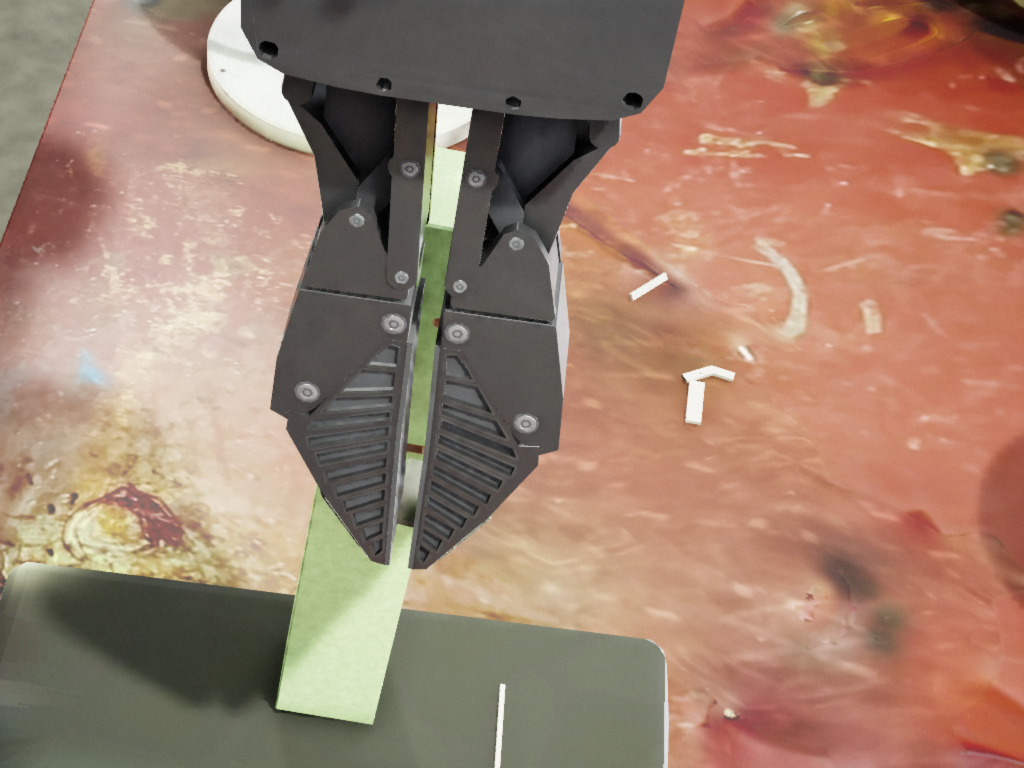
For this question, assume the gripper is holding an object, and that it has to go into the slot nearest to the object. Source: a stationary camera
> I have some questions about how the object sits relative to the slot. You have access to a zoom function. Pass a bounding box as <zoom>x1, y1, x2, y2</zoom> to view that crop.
<zoom>340, 390, 520, 570</zoom>
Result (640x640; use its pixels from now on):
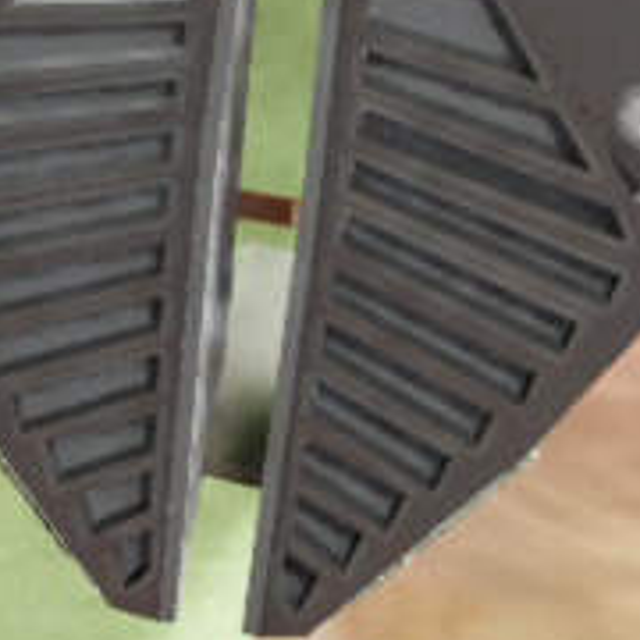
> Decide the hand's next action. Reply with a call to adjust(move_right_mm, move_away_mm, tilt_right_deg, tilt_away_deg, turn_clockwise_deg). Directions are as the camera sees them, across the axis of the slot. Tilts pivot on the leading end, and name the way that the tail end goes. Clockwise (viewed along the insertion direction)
adjust(-2.6, -0.7, 2, 22, -2)
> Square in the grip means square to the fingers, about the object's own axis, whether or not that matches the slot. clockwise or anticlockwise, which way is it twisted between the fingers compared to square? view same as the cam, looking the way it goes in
clockwise
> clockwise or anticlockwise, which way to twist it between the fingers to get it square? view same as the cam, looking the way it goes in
anticlockwise
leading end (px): x=278, y=258
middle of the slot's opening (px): x=248, y=205
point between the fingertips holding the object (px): x=234, y=477
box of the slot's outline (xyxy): [200, 184, 296, 225]
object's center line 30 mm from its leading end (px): x=240, y=438
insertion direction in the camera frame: [0.06, -0.69, 0.72]
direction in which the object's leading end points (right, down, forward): [0.04, -0.37, 0.93]
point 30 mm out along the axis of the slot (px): x=207, y=518
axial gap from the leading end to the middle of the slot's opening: 4.1 mm
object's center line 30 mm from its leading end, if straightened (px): x=238, y=575
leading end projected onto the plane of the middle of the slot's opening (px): x=283, y=216
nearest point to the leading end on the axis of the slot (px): x=243, y=247
